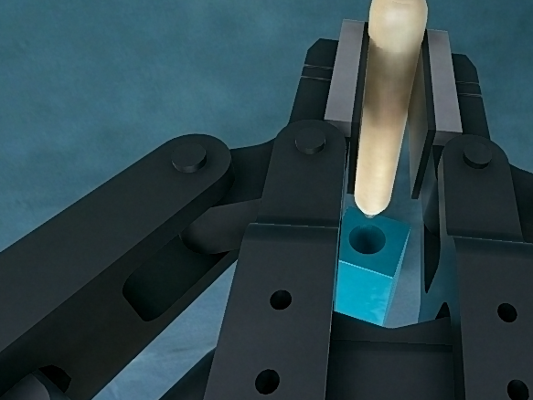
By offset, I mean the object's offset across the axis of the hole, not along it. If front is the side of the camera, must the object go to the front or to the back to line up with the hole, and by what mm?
To the front, 2.1 mm.

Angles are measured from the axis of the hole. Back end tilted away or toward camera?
toward

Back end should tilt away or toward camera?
away

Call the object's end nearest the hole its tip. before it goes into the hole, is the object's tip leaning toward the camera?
no
